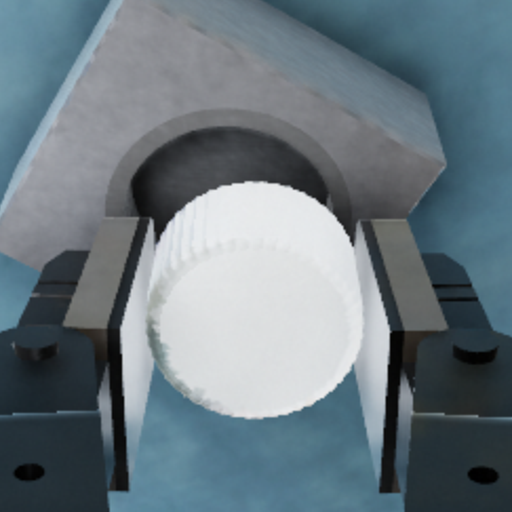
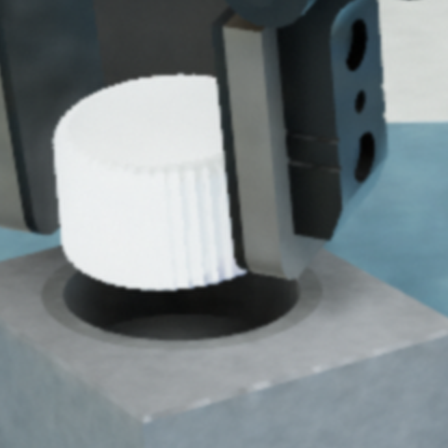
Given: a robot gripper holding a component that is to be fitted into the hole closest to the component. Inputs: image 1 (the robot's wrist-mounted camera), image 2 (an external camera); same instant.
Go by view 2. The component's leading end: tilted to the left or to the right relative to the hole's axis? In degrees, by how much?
3.5 degrees right
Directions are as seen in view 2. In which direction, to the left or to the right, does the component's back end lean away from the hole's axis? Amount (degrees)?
3.5 degrees left
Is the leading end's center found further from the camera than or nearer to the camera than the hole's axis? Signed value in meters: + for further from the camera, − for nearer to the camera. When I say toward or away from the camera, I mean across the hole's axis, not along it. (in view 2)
0.0075
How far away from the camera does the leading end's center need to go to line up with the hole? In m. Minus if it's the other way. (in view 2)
-0.0075
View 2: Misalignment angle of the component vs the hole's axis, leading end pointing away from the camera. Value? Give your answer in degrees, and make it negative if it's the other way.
5.8
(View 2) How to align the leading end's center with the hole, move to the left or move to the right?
Right
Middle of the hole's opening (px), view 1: (227, 219)
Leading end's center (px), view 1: (254, 274)
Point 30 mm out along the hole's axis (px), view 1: (220, 346)
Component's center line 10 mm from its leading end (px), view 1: (254, 308)
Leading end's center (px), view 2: (175, 234)
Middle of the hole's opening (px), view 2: (181, 291)
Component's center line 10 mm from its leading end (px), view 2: (169, 167)
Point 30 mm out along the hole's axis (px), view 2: (177, 74)
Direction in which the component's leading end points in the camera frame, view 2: [0.12, 0.86, 0.49]
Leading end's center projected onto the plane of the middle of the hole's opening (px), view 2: (176, 268)
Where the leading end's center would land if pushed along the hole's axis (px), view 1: (254, 256)
